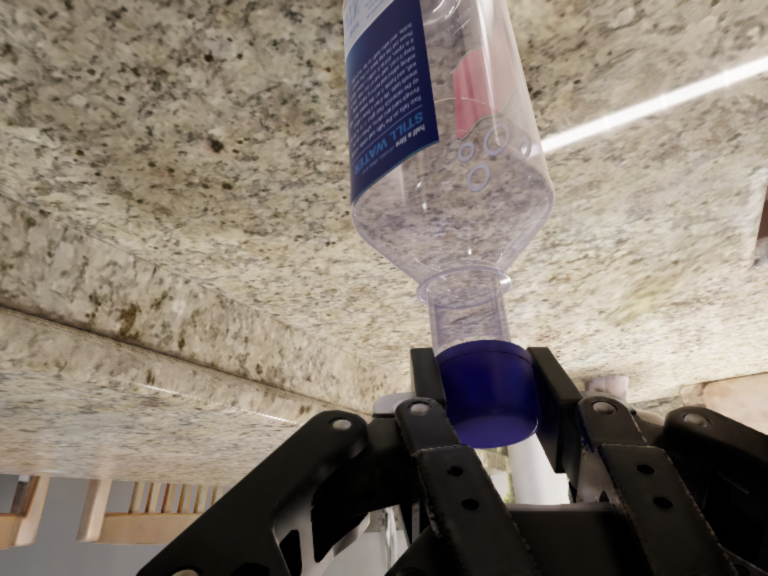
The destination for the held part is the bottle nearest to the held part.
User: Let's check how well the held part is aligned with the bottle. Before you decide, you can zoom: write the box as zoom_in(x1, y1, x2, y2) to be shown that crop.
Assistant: zoom_in(390, 300, 570, 480)
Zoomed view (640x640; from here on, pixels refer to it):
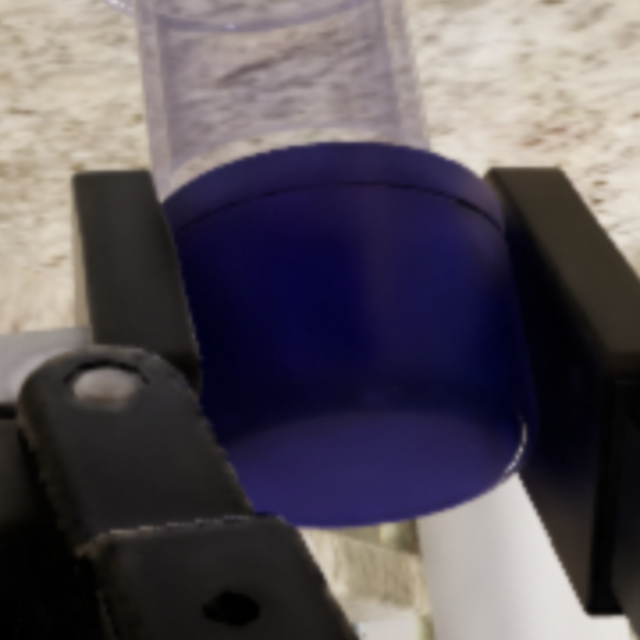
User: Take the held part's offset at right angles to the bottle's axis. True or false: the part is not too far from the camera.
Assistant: True
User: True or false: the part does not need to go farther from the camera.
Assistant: False
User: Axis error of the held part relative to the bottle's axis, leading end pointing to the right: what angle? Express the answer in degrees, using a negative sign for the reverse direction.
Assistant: 0
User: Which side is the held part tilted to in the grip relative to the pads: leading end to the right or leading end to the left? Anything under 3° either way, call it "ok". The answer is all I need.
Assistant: ok
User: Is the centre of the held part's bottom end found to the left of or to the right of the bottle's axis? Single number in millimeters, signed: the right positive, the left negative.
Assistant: 1.6
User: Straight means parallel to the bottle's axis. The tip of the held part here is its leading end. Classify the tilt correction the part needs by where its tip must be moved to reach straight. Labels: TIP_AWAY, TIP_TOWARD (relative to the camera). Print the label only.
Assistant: TIP_TOWARD
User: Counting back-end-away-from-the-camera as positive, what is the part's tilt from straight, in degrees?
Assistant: -12 degrees
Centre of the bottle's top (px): [291, 170]
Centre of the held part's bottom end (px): [318, 231]
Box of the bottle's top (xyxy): [153, 121, 432, 214]
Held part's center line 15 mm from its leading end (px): [341, 391]
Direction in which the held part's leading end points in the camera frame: [-0.01, -0.80, 0.60]
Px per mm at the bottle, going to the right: 11.2
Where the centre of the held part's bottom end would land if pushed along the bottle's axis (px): [308, 162]
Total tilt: 12°
